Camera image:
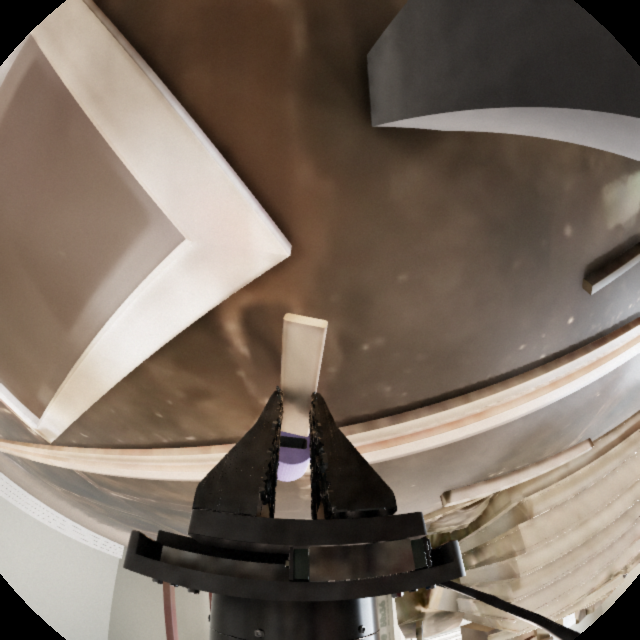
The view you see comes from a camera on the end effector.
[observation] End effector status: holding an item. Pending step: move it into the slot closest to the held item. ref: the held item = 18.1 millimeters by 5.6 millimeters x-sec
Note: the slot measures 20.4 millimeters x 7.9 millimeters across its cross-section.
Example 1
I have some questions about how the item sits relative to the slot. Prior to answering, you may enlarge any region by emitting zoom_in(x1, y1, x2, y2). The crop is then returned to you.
zoom_in(230, 350, 360, 480)
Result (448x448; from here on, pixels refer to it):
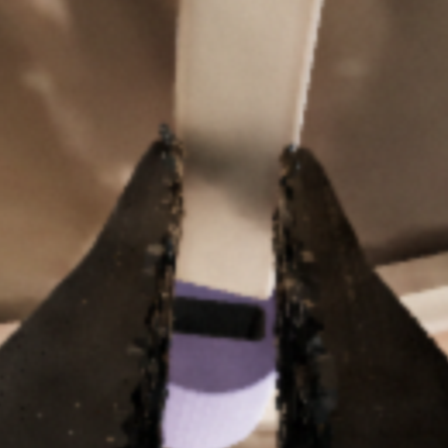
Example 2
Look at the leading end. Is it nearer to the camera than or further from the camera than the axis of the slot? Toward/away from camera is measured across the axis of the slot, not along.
Nearer
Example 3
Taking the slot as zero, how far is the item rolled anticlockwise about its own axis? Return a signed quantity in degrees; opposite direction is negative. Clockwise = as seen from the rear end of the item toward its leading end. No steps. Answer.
-11
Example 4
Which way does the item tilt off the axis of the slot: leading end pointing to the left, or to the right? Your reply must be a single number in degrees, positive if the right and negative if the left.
5
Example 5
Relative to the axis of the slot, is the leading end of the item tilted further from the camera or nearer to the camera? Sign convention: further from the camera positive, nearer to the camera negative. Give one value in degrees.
0
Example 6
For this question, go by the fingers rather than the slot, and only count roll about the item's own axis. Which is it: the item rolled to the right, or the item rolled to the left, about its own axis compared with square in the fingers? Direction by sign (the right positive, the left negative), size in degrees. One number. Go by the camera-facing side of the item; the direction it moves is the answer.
-12
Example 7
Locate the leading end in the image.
(222, 276)
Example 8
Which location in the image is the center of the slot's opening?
(209, 318)
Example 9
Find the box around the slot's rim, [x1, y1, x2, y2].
[155, 294, 261, 340]
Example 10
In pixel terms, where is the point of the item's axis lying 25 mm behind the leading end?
(231, 190)
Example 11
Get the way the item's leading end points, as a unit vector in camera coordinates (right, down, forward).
[-0.12, 0.82, 0.56]
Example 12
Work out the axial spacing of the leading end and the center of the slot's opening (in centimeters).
2.05
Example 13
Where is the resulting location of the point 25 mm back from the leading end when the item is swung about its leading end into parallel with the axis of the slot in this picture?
(244, 194)
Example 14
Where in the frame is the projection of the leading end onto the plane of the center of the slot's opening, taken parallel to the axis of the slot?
(208, 330)
